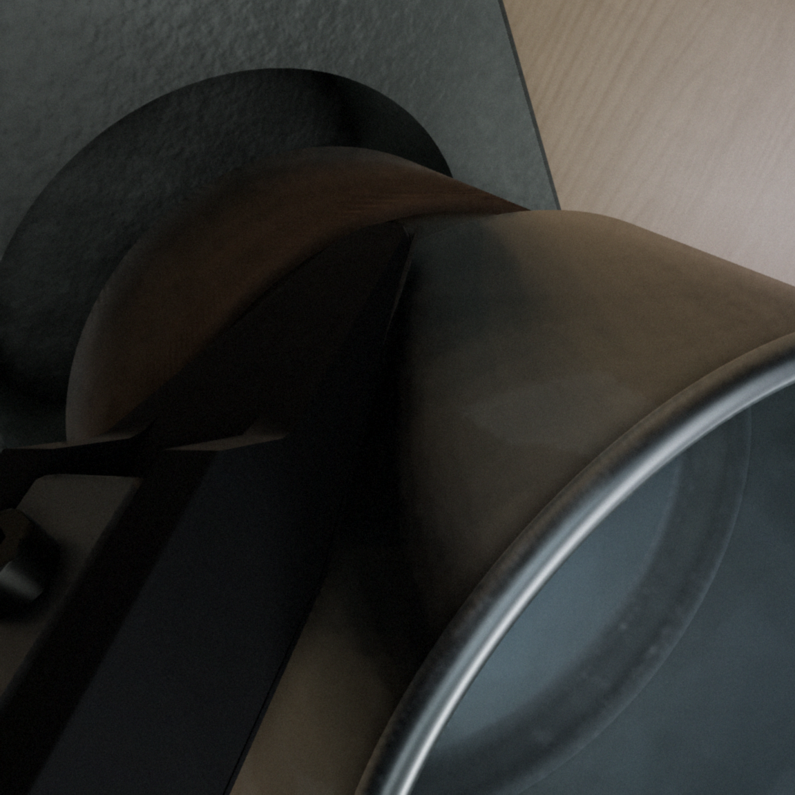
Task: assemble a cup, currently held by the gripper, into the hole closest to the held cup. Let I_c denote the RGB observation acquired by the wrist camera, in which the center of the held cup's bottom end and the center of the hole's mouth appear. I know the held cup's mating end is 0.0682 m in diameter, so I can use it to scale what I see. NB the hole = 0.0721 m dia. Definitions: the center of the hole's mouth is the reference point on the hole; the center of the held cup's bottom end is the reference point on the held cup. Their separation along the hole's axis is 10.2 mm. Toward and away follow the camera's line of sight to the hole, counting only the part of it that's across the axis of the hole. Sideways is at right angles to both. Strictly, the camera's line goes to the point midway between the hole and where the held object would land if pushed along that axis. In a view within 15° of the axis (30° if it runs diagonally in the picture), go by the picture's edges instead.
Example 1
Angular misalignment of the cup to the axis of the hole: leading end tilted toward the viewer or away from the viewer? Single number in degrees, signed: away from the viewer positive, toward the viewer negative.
11
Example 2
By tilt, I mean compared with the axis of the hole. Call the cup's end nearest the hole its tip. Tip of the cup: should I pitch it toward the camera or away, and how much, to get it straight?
Toward, 11°
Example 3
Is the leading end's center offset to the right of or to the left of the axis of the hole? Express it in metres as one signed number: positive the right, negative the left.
0.0002
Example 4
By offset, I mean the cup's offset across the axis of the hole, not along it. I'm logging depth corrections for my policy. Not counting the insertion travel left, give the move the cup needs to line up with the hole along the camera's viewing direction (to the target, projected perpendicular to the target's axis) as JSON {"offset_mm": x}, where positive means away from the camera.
{"offset_mm": -8.1}
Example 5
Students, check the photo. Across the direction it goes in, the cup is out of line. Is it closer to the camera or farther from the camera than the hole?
Farther
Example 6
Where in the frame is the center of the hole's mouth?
(252, 320)
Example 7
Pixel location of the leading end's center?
(315, 388)
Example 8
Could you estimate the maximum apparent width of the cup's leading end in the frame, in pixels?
495 px
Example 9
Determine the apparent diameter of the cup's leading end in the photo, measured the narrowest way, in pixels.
410 px
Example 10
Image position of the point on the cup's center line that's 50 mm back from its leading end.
(522, 569)
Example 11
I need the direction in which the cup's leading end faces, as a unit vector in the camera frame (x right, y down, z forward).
[-0.52, -0.35, 0.78]
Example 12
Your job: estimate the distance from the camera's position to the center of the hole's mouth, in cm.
15.2 cm
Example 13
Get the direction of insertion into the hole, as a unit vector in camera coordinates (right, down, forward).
[-0.55, -0.51, 0.66]
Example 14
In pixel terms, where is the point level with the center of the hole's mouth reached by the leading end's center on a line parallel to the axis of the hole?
(282, 351)
